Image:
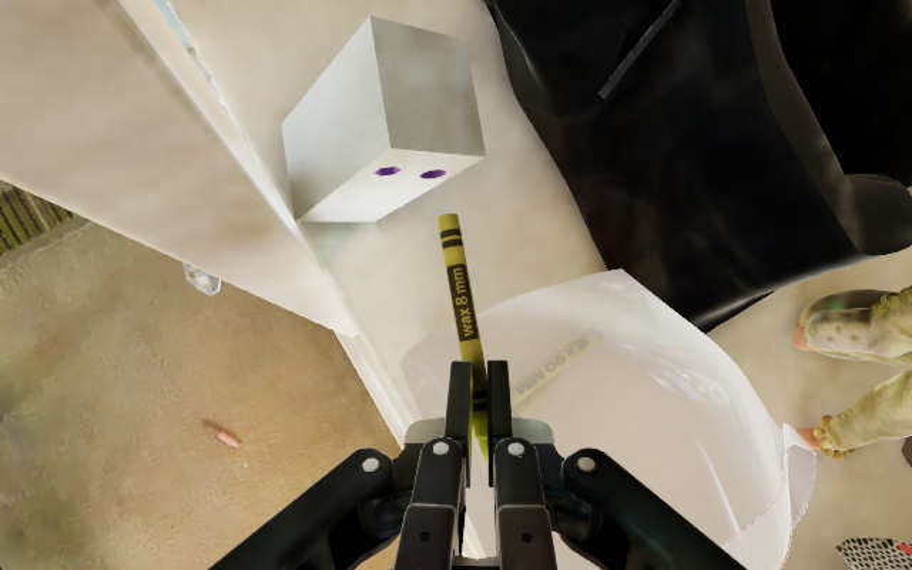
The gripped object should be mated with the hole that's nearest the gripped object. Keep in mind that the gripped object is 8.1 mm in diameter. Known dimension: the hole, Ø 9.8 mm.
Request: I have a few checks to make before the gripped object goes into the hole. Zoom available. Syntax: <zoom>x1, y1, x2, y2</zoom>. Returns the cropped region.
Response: <zoom>370, 130, 530, 290</zoom>
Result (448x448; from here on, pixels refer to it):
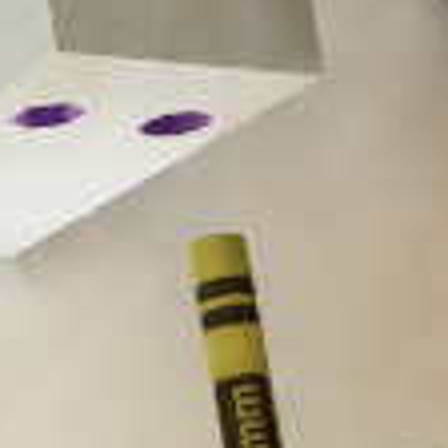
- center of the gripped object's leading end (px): [216, 241]
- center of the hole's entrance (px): [175, 124]
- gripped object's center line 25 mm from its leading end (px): [247, 419]
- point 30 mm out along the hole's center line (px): [211, 337]
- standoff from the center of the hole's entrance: 16.9 mm
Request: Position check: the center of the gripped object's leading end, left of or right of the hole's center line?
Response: right
